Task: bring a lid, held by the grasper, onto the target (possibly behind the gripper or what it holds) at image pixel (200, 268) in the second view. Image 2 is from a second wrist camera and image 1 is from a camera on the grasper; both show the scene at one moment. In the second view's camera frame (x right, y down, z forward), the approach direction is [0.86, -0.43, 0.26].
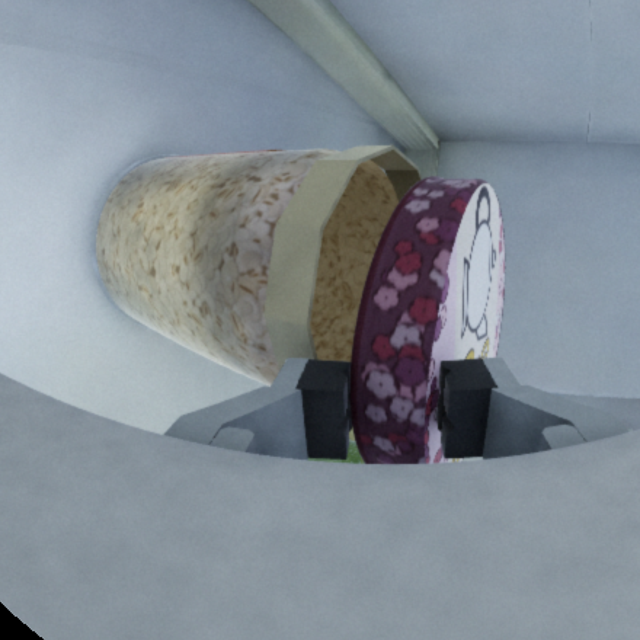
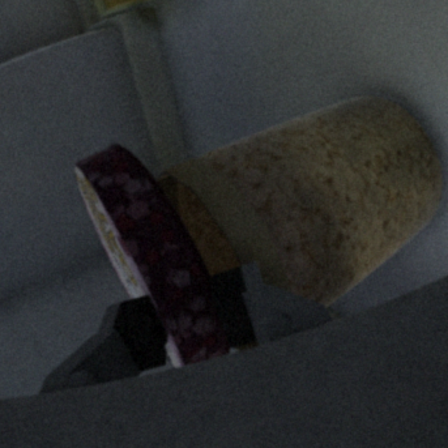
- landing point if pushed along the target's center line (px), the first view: [389, 322]
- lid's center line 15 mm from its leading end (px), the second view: [132, 271]
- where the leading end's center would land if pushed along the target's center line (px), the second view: [190, 241]
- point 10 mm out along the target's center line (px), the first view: [417, 287]
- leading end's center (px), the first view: [427, 329]
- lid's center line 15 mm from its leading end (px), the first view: [469, 335]
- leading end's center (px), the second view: [162, 255]
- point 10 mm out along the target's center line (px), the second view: [181, 278]
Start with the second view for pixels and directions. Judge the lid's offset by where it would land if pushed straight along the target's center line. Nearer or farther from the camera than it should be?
nearer
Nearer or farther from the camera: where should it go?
farther
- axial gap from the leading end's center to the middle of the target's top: 14.1 mm
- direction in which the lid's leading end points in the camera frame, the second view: [0.86, -0.45, 0.26]
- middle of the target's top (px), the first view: [390, 284]
